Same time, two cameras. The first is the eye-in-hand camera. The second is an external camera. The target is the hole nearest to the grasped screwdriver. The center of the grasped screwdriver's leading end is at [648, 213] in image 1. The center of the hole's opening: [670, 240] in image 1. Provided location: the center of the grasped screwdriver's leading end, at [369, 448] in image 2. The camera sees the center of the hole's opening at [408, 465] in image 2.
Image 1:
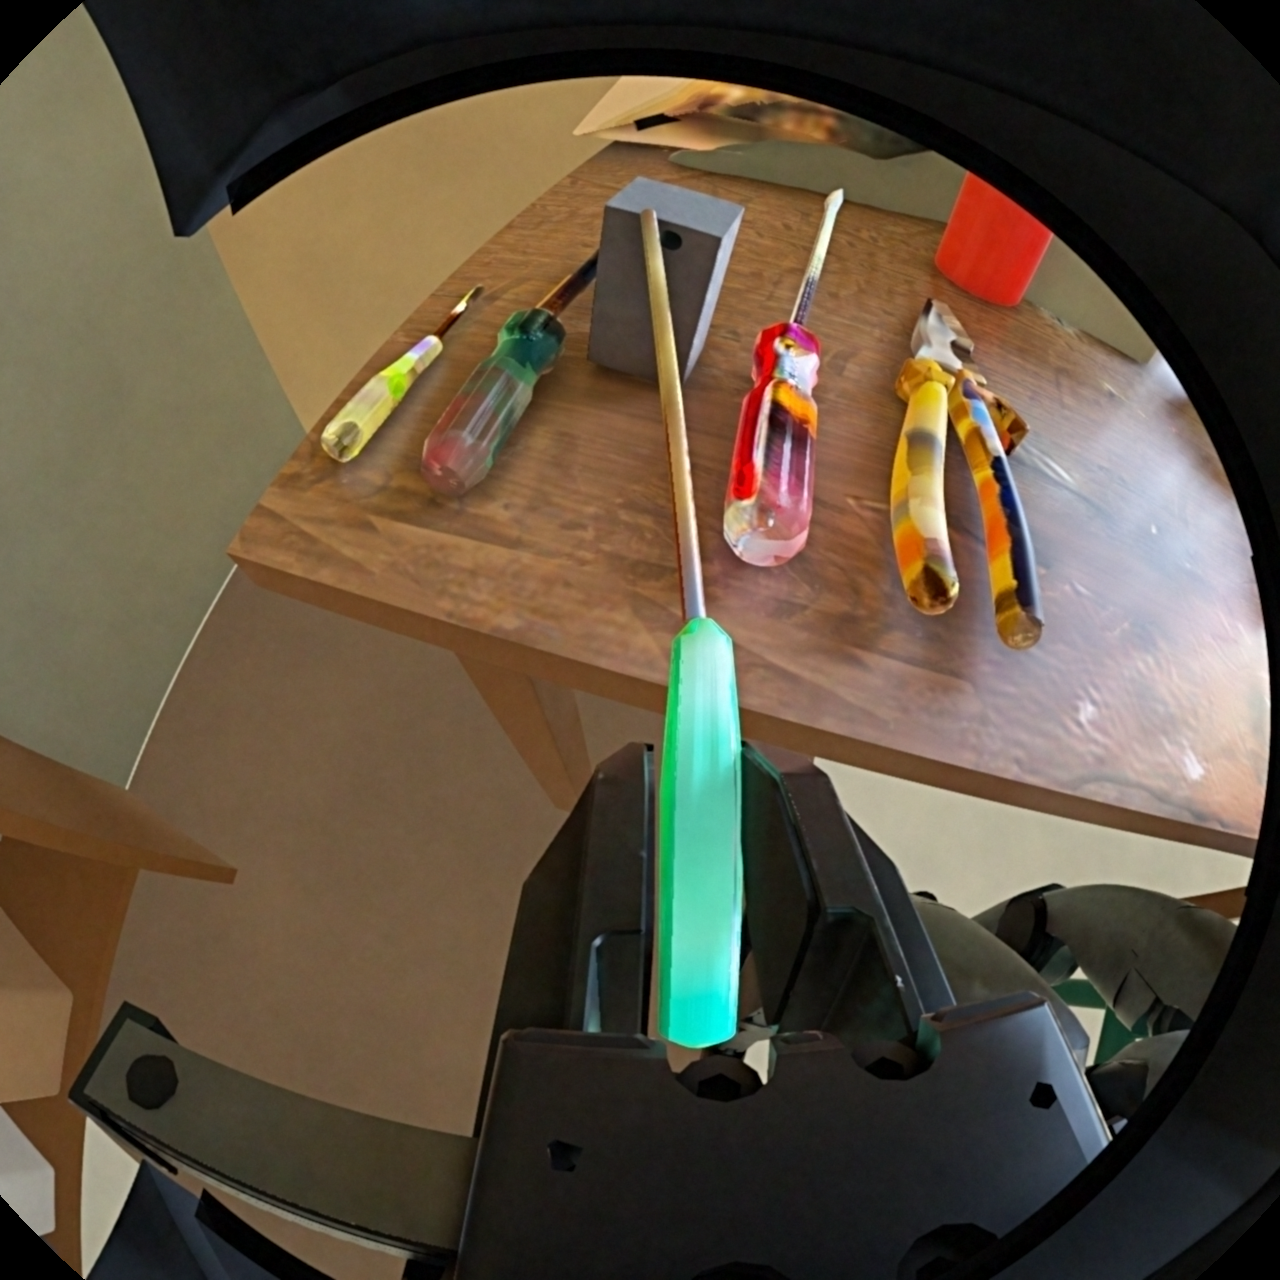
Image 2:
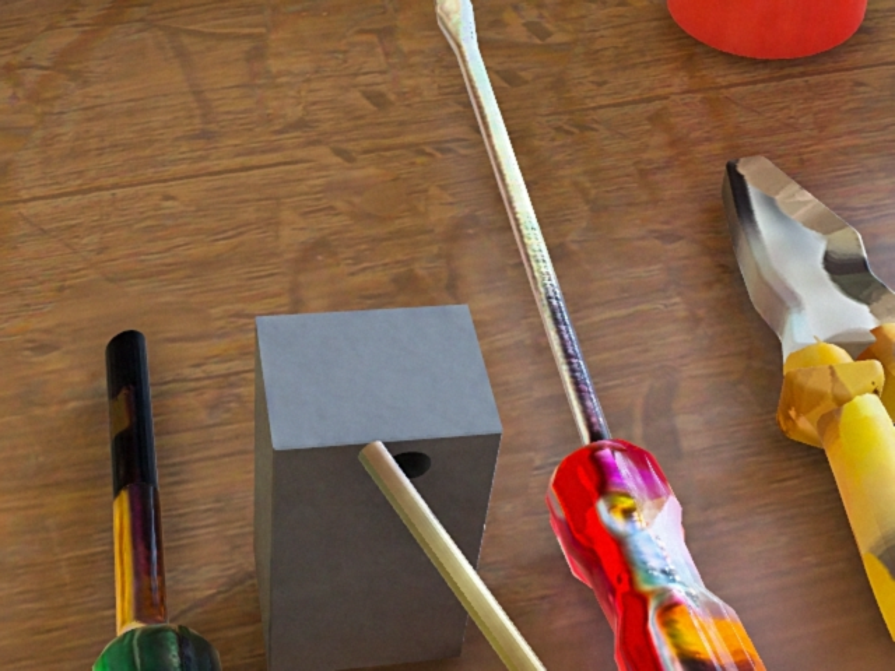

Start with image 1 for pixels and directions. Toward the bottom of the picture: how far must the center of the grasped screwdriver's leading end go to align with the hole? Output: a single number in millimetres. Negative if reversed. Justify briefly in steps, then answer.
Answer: Leading end at [648, 213], hole at [670, 240]
Gap along the axis ≈ 3.1 mm
Pushed straight in, it lands at [651, 210]
Its miss has a component of 27.3 px toward the top of the picture
Scale that way ≈ 2.76 px/mm
Offset = 27.3 / 2.76 = 9.9 mm
=> 9.9
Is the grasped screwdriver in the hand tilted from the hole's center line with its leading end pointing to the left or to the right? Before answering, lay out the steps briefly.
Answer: Leading end at [648, 213]
50 mm back along its center line: [651, 319]
If it were straight, that would be at [579, 285]
The difference has a component of 66.3 px to the right
At about 3.9 px/mm, that's 66.3 / 3.9 = 17.0 mm
Its tail end leans asin(17.0 / 50) = 20° that way, so its leading end points to the left
=> left
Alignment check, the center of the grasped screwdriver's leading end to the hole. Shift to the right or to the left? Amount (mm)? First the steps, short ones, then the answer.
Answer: Leading end at [648, 213], hole at [670, 240]
Gap along the axis ≈ 3.1 mm
Pushed straight in, it lands at [651, 210]
Its miss has a component of 19.7 px to the left
Scale that way ≈ 3.15 px/mm
Offset = 19.7 / 3.15 = 6.3 mm
=> right, 6.3 mm
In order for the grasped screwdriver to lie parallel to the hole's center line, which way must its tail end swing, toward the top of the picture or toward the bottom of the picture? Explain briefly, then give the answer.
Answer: Leading end at [648, 213]
50 mm back along its center line: [651, 319]
If it were straight, that would be at [579, 285]
The difference has a component of 31.5 px toward the bottom of the picture
At about 3.36 px/mm, that's 31.5 / 3.36 = 9.4 mm
Its tail end leans asin(9.4 / 50) = 11° that way, so its leading end points toward the top of the picture
=> up
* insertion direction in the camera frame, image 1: [0.34, -0.85, 0.41]
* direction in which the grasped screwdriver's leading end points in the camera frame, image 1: [-0.01, -0.96, 0.26]
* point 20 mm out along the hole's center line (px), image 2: [429, 561]
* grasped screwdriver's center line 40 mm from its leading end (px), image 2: [499, 651]
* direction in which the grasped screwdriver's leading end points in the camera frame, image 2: [-0.51, -0.72, 0.47]
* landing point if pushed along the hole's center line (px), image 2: [366, 434]
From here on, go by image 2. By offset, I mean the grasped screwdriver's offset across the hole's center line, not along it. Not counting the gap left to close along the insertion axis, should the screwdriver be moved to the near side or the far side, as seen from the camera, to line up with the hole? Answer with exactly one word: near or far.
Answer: far
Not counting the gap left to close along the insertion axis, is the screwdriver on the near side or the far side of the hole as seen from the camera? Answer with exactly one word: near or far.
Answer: near
